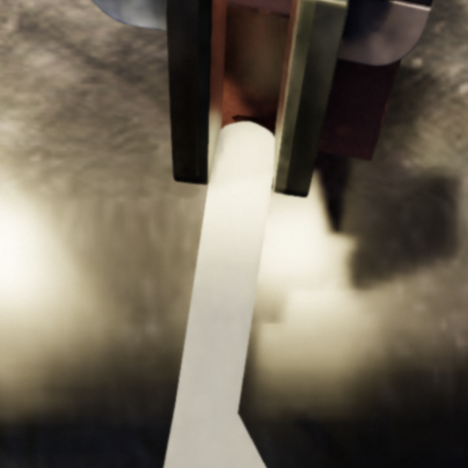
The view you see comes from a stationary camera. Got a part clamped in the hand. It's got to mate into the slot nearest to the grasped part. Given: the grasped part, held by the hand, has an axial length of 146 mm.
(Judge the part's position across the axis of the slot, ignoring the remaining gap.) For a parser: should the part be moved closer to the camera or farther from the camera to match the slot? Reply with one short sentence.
It should be moved farther from the camera.
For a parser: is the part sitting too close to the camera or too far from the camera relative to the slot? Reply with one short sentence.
It is too close to the camera.
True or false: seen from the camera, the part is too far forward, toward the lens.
True
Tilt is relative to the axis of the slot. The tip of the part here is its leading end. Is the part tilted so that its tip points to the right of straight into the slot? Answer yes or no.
no
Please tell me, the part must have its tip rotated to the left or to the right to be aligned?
To the right.
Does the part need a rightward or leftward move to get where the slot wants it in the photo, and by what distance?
Rightward, 2.5 mm
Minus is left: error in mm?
-2.5 mm
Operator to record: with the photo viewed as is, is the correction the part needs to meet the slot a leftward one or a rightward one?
Rightward
